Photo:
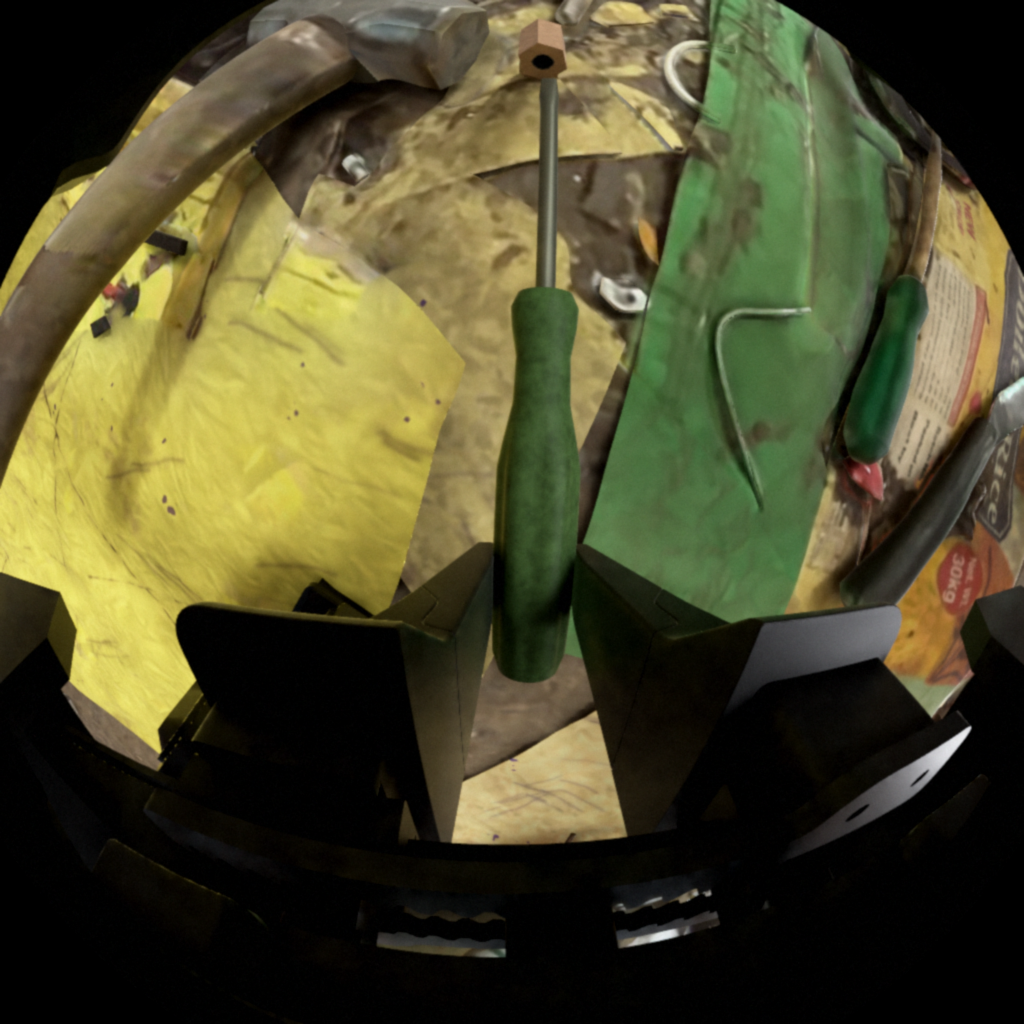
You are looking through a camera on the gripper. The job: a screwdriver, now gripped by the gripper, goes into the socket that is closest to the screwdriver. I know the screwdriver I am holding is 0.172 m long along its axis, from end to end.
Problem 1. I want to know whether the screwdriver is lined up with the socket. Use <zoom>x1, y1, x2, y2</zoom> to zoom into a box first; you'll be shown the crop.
<zoom>460, 10, 610, 160</zoom>
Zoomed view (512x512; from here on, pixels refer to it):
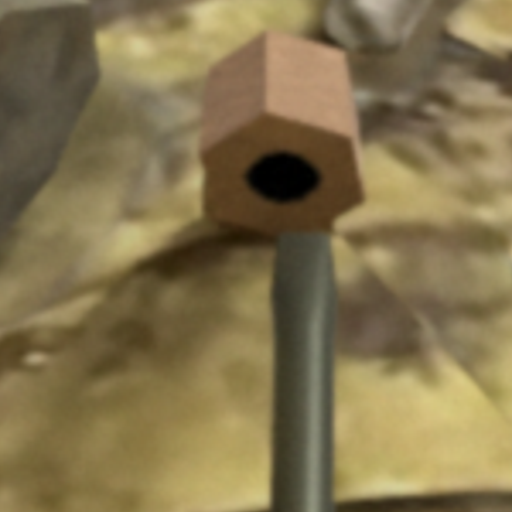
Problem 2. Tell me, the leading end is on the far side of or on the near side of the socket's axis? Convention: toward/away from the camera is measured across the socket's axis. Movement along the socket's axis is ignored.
Near side
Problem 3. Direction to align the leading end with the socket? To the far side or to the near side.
Far side
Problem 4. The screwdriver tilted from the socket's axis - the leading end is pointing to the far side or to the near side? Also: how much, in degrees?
Near side, 18.2°
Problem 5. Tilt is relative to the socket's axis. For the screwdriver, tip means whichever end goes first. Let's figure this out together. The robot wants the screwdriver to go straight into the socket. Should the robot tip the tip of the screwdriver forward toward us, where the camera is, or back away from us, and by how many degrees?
Back away from us, 18.2 degrees.
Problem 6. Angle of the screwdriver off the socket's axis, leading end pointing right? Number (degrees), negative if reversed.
0.7
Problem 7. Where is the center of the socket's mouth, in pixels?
[283, 177]
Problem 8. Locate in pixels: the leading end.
[304, 235]
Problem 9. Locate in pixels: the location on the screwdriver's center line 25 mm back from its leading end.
[302, 436]
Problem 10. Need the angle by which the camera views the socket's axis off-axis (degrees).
23.8°
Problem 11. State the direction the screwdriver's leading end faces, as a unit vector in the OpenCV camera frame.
[0.04, -0.97, -0.24]
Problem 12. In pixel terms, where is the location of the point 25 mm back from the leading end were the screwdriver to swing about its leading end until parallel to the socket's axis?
[307, 367]
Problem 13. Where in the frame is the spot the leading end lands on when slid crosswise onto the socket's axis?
[283, 268]
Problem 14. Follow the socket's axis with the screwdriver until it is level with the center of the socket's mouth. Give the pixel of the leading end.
[301, 148]
